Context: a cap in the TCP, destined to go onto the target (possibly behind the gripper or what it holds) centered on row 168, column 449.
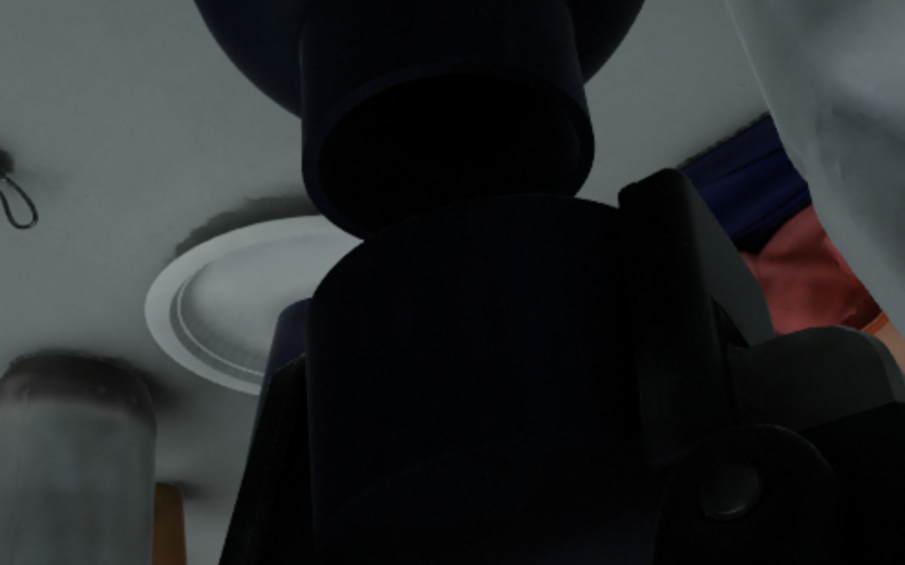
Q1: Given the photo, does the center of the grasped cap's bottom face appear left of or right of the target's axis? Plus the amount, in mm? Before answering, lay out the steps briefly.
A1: Leading end at [494, 312], target at [449, 168]
Gap along the axis ≈ 21.9 mm
Pushed straight on, it lands at [474, 162]
Its miss has a component of 25.2 px right
Scale that way ≈ 8.05 px/mm
Offset = 25.2 / 8.05 = 3.1 mm
=> right, 3.1 mm
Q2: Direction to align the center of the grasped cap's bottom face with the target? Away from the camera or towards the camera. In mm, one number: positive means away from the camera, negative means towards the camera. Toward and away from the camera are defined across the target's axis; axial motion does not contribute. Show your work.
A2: Leading end at [494, 312], target at [449, 168]
Gap along the axis ≈ 21.9 mm
Pushed straight on, it lands at [474, 162]
Its miss has a component of 3.2 px towards the camera
Scale that way ≈ 5.12 px/mm
Offset = 3.2 / 5.12 = 0.6 mm
=> 0.6
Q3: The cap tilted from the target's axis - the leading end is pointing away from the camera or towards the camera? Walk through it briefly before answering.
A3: If it were straight, the cap would be seen about 59° from end-on
It's seen about 57° from end-on
Its tail end leans 59 - 57 = 2° towards the camera, so its leading end points away from the camera
=> away
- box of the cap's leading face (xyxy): [303, 189, 681, 405]
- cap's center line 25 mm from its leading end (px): [531, 522]
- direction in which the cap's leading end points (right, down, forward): [-0.13, -0.80, 0.58]
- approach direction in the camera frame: [-0.10, -0.83, 0.56]
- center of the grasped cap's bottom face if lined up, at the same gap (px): [466, 318]
